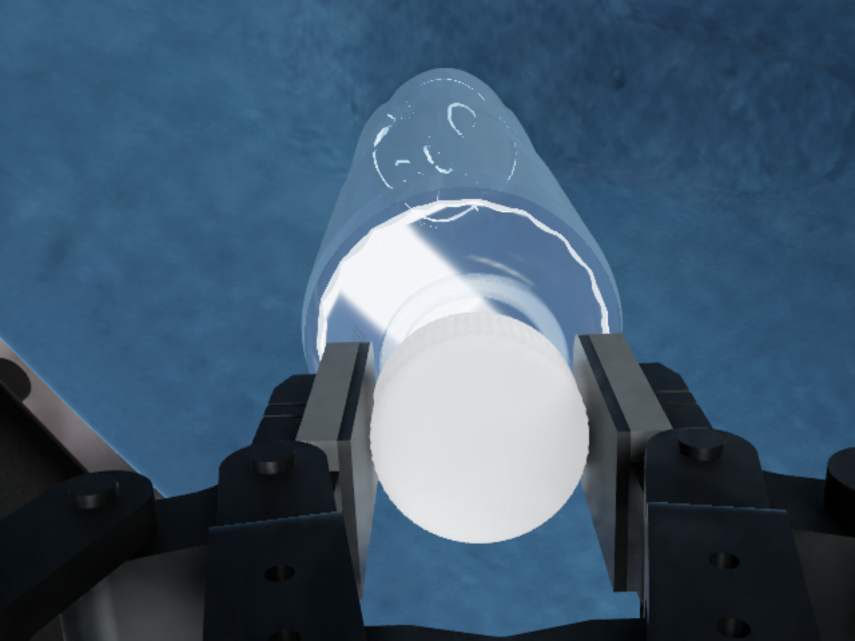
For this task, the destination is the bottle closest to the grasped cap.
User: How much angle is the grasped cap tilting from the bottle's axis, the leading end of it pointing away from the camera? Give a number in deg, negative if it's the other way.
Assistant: +9
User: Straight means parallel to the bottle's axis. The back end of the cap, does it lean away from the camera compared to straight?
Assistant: No
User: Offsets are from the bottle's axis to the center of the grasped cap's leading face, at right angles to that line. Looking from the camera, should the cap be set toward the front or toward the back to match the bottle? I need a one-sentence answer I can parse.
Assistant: It should be set toward the front.
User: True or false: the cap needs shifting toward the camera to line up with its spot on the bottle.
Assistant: True
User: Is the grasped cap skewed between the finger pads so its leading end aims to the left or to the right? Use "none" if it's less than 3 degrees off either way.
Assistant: none
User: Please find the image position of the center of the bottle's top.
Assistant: [474, 370]
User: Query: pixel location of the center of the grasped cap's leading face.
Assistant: [475, 413]
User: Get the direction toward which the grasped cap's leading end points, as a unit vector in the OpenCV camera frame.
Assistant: [0.00, -0.18, 0.98]
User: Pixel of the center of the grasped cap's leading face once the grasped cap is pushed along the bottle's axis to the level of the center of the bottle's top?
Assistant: [472, 381]
